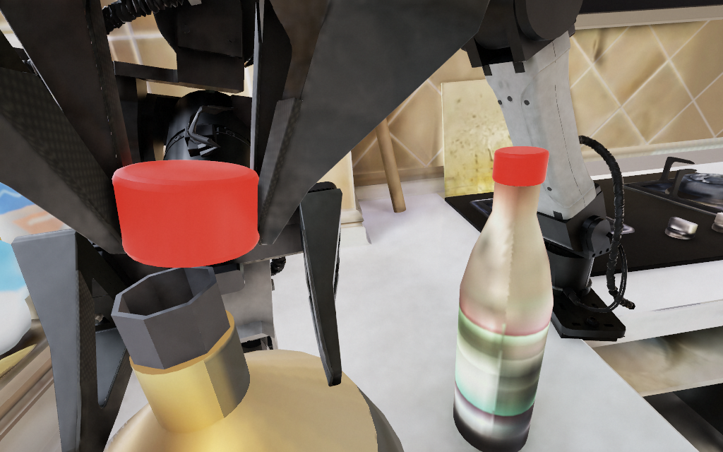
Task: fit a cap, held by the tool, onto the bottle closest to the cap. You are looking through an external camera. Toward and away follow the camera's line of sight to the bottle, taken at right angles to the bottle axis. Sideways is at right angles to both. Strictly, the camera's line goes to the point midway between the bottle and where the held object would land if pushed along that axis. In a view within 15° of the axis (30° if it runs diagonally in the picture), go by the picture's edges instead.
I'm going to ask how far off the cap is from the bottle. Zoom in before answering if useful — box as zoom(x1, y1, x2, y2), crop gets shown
zoom(60, 50, 410, 400)
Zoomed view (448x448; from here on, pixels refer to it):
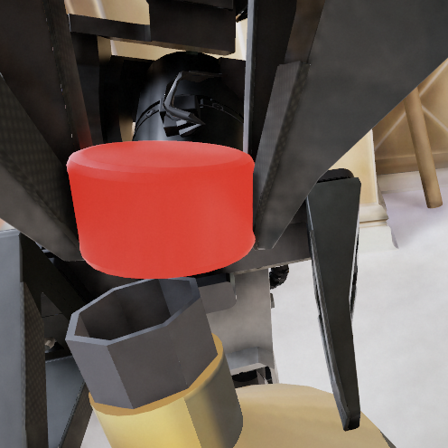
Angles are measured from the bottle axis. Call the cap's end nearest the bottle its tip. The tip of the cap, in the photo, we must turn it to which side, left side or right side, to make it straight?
right
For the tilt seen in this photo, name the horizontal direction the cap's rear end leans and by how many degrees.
Right, 10°
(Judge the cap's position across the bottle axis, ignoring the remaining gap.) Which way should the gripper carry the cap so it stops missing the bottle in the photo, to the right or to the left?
It should carry it to the left.
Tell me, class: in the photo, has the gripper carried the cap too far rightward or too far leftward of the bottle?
It has carried it too far rightward.
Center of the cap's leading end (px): (175, 247)
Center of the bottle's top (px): (137, 305)
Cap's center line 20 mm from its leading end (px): (168, 152)
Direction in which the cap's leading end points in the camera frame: [-0.09, 0.94, 0.32]
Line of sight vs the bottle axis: 64 deg
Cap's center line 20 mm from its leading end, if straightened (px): (147, 153)
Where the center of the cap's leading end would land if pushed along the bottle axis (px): (190, 296)
